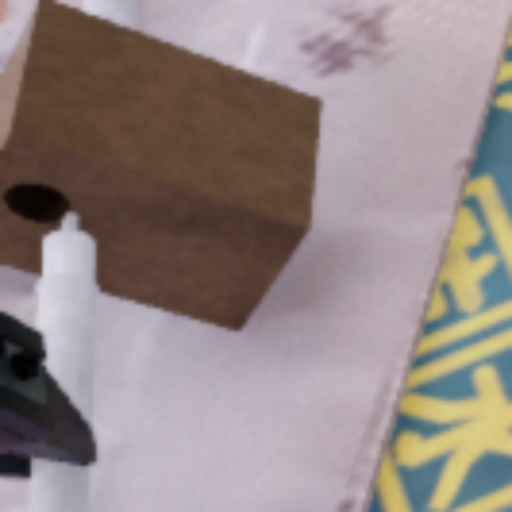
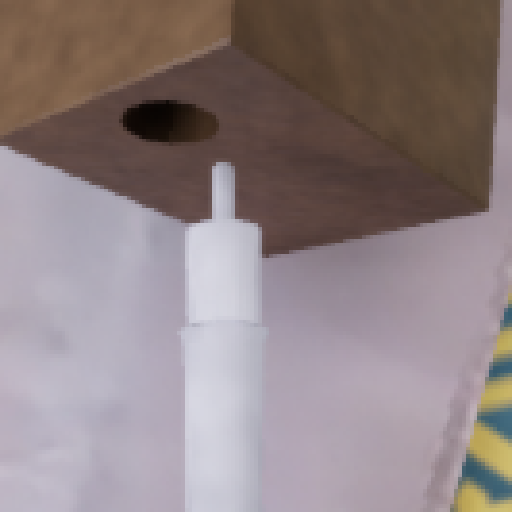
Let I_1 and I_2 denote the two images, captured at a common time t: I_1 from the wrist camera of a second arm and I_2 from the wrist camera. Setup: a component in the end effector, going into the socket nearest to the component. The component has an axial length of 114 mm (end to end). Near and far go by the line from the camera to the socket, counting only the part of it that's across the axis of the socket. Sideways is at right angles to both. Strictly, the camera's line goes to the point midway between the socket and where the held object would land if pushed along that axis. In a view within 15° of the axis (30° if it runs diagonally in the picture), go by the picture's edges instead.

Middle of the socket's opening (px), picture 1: (37, 203)
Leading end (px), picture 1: (71, 213)
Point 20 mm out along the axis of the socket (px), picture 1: (23, 271)
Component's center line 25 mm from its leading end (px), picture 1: (67, 304)
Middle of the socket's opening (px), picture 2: (170, 123)
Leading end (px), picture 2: (222, 161)
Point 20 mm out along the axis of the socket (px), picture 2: (162, 283)
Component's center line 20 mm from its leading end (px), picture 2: (223, 321)
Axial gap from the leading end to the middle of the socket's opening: 3.7 mm
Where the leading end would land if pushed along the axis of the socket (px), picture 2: (224, 131)
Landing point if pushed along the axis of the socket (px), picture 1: (73, 201)
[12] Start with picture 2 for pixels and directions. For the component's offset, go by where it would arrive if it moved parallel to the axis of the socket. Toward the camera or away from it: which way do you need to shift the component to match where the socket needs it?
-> Toward
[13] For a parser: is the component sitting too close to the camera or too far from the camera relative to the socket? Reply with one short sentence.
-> It is too far from the camera.
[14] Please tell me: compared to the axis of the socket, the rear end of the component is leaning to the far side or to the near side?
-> Far side
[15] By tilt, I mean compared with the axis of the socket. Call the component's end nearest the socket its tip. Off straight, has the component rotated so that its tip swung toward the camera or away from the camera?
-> Toward the camera
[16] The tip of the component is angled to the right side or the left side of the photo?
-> It is angled to the left side.
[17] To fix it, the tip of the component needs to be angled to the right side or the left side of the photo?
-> It needs to be angled to the right side.
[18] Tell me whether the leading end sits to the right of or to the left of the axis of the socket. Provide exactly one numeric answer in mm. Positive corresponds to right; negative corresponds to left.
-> 6.9
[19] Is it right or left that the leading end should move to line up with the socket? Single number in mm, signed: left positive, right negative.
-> 6.9
